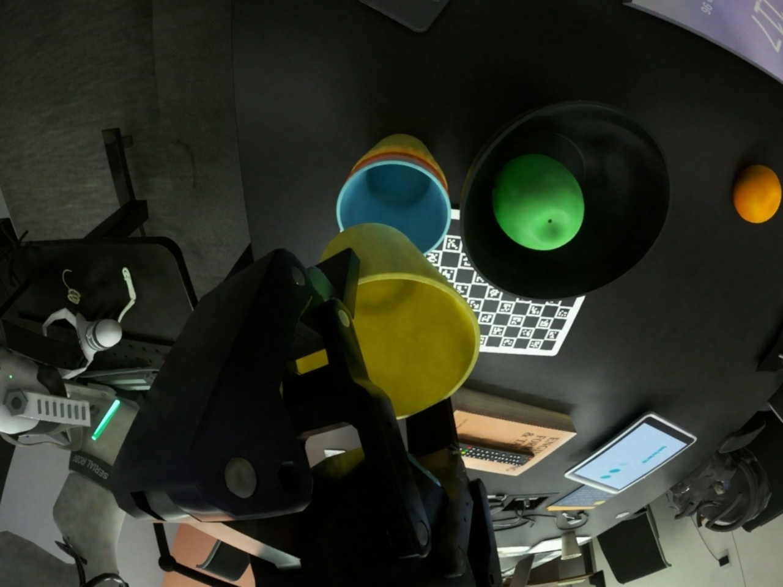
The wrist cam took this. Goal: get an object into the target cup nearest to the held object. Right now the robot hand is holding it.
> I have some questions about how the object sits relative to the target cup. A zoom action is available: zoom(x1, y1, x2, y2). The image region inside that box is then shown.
zoom(250, 90, 660, 500)
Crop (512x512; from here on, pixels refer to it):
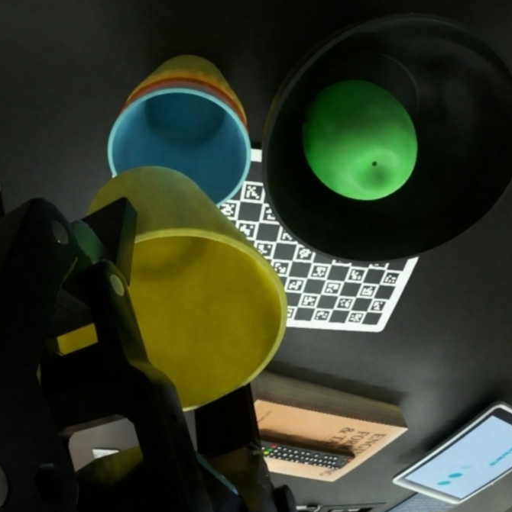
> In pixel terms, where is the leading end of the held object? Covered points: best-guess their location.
[149, 223]
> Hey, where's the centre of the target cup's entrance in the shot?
[178, 156]
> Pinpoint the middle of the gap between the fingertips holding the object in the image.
[168, 291]
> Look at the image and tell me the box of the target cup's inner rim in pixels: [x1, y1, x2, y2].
[111, 92, 246, 212]
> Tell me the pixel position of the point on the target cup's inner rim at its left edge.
[111, 146]
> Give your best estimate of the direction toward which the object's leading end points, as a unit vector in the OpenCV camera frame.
[-0.14, -0.51, 0.85]
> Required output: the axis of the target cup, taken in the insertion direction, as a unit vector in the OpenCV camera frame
[0.06, -0.62, 0.78]
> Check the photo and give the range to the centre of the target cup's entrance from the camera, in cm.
24.7 cm
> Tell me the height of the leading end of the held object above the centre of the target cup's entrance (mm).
47.6 mm
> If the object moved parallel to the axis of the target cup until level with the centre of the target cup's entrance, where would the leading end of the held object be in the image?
[158, 174]
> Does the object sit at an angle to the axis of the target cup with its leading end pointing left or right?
left
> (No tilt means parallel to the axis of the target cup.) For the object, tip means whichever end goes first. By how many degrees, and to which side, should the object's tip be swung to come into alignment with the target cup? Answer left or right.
10.3 degrees, right
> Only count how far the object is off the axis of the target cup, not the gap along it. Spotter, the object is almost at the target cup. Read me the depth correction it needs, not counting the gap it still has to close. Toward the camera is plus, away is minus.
+13.1 mm
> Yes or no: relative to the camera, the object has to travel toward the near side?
Yes
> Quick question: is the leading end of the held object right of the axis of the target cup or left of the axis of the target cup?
left
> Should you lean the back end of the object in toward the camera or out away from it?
away
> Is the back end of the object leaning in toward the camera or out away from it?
toward
